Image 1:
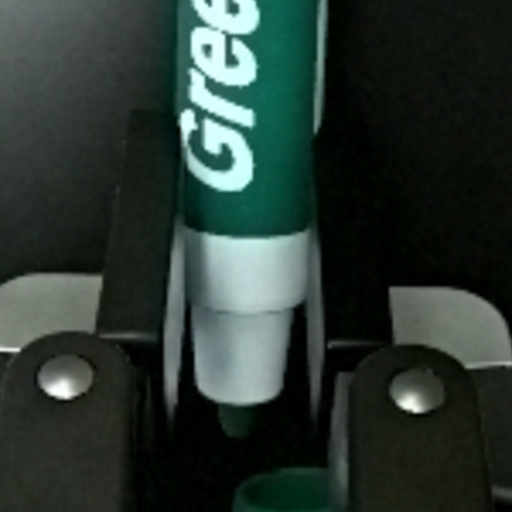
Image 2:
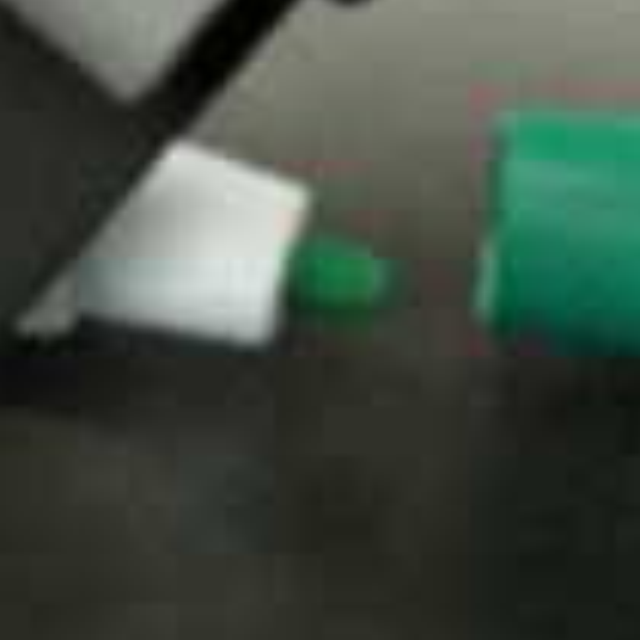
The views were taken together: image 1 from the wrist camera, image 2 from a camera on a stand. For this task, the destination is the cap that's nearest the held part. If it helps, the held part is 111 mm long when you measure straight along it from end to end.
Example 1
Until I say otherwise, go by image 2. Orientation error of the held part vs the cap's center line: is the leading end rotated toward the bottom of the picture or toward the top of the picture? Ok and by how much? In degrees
down, 9°

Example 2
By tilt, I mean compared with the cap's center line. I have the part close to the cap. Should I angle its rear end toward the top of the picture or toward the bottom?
Bottom

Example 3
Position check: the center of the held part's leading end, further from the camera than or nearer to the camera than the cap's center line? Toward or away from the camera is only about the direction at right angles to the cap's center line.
nearer

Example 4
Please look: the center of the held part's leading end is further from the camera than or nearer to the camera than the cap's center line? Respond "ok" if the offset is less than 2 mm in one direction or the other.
nearer

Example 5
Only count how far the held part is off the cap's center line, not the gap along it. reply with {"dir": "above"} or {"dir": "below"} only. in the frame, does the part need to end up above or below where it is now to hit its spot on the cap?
{"dir": "above"}

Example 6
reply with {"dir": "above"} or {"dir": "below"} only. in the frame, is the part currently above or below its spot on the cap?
{"dir": "below"}
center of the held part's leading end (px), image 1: (237,433)
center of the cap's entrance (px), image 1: (297,489)
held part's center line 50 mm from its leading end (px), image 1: (250,62)
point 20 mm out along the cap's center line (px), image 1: (291,347)
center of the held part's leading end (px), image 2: (387,295)
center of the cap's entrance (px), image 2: (494,219)
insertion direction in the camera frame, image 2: [0.99, 0.11, 0.02]
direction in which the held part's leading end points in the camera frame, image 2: [0.97, 0.26, -0.02]
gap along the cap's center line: 7.0 mm
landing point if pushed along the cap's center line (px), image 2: (488,306)
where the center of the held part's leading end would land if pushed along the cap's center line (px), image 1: (240,480)

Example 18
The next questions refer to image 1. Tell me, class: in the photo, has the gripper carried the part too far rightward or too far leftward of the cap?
It has carried it too far leftward.

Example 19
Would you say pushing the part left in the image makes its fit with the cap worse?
Yes

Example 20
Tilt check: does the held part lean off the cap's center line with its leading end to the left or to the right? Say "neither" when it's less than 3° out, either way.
left

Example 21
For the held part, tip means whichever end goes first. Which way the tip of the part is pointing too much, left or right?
It points too much to the left.
